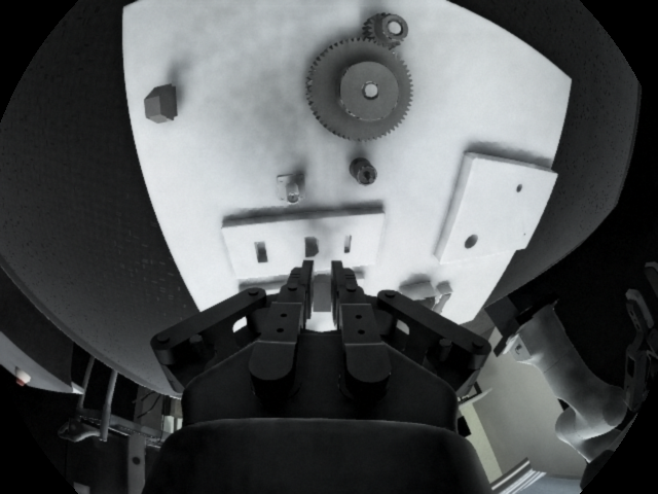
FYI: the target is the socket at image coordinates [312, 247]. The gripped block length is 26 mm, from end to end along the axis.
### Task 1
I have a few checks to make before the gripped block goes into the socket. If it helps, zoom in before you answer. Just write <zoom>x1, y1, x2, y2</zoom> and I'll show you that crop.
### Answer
<zoom>260, 230, 370, 340</zoom>
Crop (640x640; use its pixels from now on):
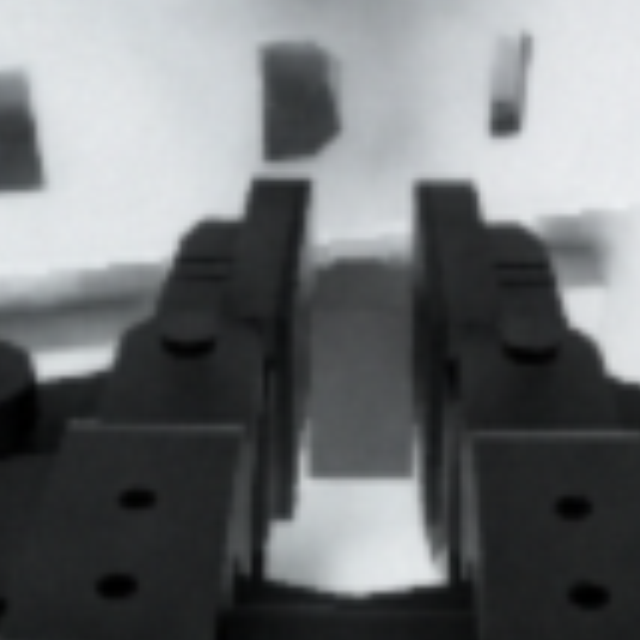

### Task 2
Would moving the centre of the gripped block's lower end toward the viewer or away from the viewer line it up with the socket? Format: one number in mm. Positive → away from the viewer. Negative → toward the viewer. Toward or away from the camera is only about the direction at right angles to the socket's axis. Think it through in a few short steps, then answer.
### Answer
Leading end at [362, 319], socket at [302, 102]
Gap along the axis ≈ 14.6 mm
Pushed straight in, it lands at [344, 243]
Its miss has a component of 146.7 px away from the viewer
Scale that way ≈ 5.66 px/mm
Offset = 146.7 / 5.66 = 25.9 mm
=> -25.9

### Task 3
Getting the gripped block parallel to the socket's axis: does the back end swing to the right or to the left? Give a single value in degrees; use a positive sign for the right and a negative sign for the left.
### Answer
+5

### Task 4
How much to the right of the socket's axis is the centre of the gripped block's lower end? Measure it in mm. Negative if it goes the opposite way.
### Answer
+1.1

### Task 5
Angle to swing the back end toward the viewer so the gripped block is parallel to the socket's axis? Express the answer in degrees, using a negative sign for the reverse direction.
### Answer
-28

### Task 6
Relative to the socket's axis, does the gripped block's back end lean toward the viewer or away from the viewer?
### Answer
Toward
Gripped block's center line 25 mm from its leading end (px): [360, 394]
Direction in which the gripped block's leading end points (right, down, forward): [-0.01, -0.19, 0.98]
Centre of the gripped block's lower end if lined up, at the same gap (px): [319, 177]
